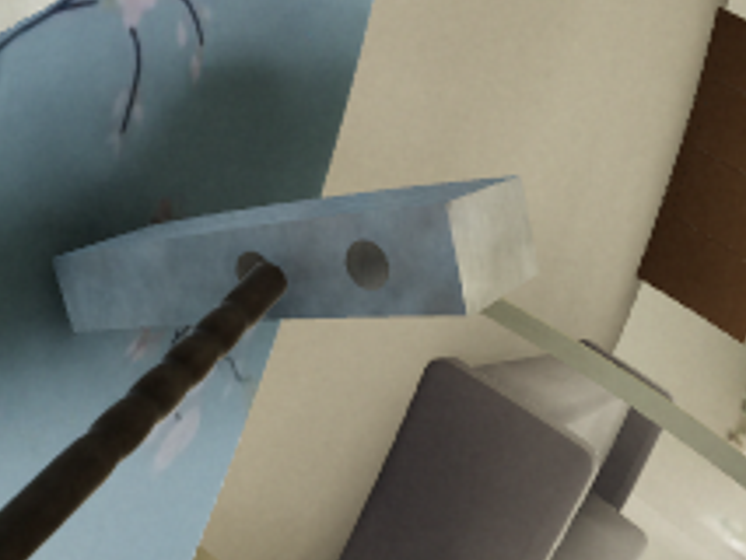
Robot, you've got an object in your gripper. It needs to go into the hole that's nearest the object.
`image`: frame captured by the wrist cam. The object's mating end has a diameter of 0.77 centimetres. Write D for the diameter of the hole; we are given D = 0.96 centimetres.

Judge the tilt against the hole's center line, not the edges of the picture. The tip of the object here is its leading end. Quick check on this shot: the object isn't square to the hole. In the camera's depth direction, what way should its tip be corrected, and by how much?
Toward the camera, 5°
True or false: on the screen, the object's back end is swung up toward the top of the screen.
False
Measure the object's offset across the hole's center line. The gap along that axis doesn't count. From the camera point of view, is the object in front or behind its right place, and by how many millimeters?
In front, 6.6 mm
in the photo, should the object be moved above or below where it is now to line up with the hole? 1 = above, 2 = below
1
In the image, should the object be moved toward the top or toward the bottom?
Top
